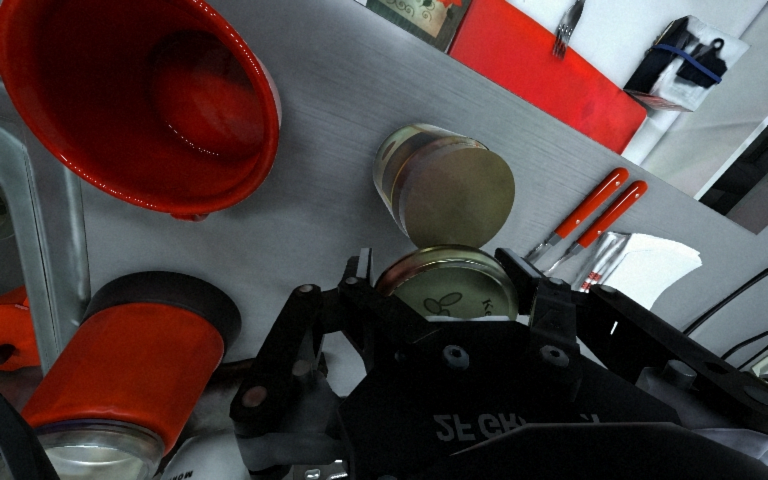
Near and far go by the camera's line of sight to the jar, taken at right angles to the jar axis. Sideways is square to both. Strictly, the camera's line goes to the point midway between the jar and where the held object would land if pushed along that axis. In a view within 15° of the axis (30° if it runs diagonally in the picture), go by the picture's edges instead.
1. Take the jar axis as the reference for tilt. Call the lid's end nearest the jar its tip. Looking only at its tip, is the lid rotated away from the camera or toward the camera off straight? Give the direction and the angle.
Away from the camera, 8°
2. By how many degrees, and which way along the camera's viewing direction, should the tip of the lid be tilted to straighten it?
8° toward the camera
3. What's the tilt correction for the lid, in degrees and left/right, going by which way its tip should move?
8° left
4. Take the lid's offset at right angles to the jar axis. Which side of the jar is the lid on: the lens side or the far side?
the far side
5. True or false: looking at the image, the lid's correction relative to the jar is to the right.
True
